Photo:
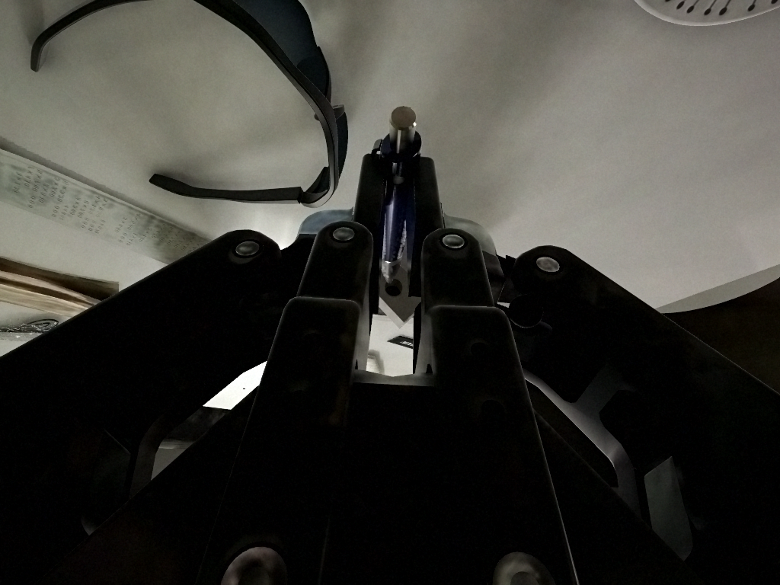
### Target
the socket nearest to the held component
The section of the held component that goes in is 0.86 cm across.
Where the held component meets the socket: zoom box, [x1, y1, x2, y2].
[350, 240, 450, 340]
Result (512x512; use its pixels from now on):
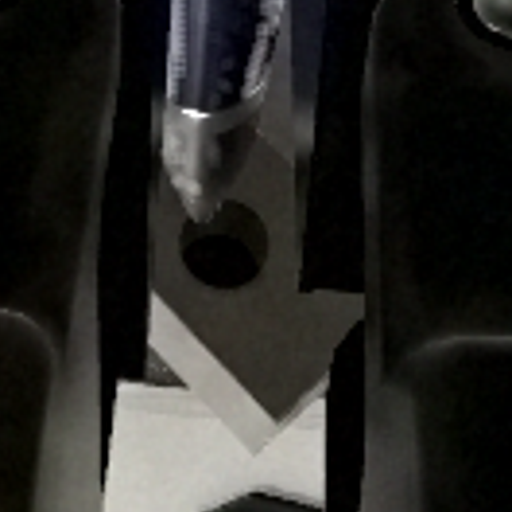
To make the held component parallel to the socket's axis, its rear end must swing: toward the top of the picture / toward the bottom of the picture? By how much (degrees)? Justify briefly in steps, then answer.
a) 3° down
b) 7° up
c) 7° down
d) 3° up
Leading end at (199, 214)
50 mm back along its center line: (211, 70)
If it were straight, that would be at (216, 102)
The difference has a component of 31.6 px toward the top of the picture
At about 10.44 px/mm, that's 31.6 / 10.44 = 3.0 mm
Its rear end leans asin(3.0 / 50) = 3° that way, so its leading end points toward the bottom of the picture
Answer: a
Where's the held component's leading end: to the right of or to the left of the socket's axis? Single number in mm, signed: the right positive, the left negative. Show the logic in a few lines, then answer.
Leading end at (199, 214), socket at (224, 243)
Gap along the axis ≈ 15.7 mm
Pushed straight in, it lands at (195, 241)
Its miss has a component of 29.5 px to the left
Scale that way ≈ 7.94 px/mm
Offset = 29.5 / 7.94 = 3.7 mm
Answer: -3.7
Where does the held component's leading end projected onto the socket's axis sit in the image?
(230, 217)
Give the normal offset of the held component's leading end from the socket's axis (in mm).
3.7
